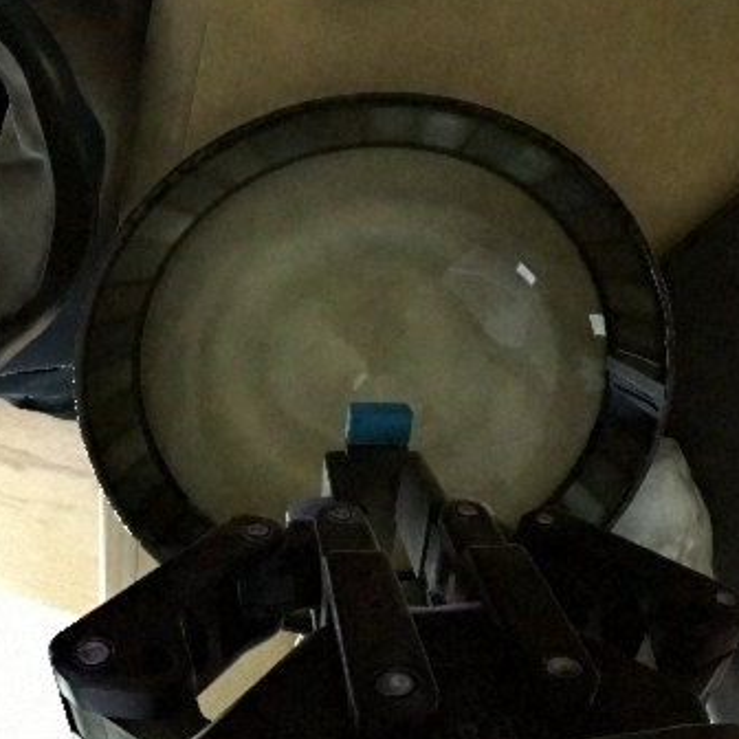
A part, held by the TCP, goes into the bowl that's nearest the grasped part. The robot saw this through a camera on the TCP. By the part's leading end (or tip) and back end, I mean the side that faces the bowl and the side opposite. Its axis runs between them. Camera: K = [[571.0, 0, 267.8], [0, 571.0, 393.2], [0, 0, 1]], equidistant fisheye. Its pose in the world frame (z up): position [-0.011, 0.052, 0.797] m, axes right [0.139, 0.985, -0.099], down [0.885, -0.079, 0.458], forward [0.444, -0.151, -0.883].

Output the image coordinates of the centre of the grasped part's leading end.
(367,505)

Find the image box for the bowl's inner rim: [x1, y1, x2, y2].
[82, 106, 667, 636]

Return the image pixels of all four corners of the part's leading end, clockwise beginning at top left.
(347,400), (409,401), (382,590), (331,590)

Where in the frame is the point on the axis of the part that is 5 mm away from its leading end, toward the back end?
(369,514)

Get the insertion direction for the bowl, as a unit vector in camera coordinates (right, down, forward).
[0.10, -0.46, 0.88]

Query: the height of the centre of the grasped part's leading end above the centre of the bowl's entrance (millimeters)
8.3 mm

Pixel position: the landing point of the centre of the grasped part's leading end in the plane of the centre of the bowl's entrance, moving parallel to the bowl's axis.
(366,490)

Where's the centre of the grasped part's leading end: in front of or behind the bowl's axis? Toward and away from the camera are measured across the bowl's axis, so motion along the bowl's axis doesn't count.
behind

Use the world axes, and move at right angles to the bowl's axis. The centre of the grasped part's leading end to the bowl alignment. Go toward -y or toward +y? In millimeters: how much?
+y, 6.6 mm

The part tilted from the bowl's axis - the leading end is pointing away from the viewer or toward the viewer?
away

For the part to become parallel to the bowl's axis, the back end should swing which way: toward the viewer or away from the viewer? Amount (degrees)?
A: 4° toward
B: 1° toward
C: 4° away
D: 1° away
C

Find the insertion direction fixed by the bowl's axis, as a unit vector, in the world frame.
[0.00, 0.00, -1.00]

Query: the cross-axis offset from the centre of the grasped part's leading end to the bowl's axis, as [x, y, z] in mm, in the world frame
[-19.8, 6.6, 0.0]

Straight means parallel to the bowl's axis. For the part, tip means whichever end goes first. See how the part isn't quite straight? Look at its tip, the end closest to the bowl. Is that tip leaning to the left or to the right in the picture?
Left

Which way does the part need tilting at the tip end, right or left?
Right

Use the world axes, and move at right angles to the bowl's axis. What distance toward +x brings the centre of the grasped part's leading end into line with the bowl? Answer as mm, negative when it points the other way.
-19.8

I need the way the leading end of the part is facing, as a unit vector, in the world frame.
[0.08, -0.08, -0.99]

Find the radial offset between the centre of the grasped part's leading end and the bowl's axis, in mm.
20.8 mm
